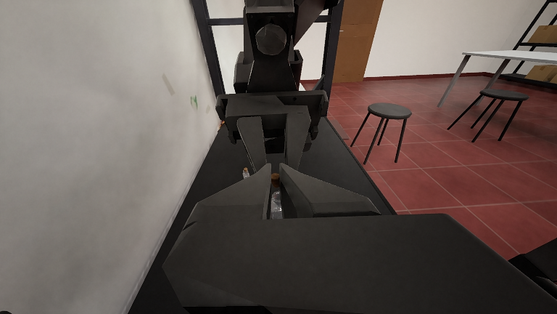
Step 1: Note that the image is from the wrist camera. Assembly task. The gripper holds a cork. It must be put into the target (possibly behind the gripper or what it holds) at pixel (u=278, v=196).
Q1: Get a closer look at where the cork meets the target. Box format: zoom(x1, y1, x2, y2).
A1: zoom(230, 140, 330, 240)
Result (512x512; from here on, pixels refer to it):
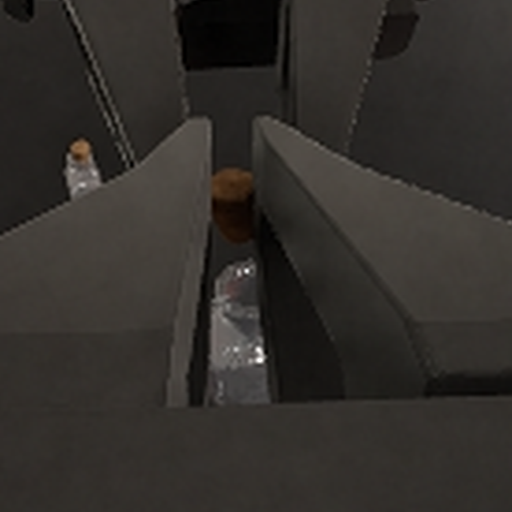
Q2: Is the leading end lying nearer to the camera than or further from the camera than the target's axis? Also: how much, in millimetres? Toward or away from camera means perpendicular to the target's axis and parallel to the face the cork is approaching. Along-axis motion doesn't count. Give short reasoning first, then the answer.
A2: Leading end at (240, 234), target at (249, 286)
Gap along the axis ≈ 4.0 mm
Pushed straight in, it lands at (240, 253)
Its miss has a component of 33.8 px further from the camera
Scale that way ≈ 5.22 px/mm
Offset = 33.8 / 5.22 = 6.5 mm
=> further, 6.5 mm
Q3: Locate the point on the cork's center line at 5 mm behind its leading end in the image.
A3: (234, 209)
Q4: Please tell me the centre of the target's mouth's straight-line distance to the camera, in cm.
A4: 12.5 cm
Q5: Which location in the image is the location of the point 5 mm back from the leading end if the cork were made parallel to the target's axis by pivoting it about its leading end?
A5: (238, 210)
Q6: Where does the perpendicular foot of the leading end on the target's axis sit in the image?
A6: (248, 268)
